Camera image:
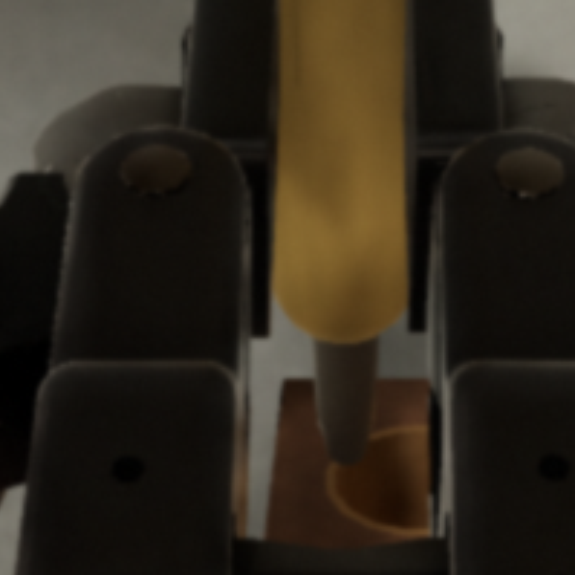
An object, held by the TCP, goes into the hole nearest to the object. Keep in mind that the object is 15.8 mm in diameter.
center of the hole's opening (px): (421, 478)
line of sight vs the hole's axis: 56°
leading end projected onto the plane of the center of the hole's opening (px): (347, 465)
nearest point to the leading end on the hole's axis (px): (421, 468)
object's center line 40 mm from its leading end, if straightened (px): (344, 90)

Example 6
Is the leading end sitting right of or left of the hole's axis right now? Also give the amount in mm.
left, 7.4 mm

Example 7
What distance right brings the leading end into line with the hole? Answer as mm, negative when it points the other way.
7.4

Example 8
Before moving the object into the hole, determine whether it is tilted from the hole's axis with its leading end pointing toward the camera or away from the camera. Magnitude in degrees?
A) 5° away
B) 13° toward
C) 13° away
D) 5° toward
A

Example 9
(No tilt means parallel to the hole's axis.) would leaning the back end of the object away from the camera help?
yes

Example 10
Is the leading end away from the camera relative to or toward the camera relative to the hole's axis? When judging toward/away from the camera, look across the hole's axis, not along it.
away

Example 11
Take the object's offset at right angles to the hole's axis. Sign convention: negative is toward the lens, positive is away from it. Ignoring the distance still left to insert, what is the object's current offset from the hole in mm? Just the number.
2.5
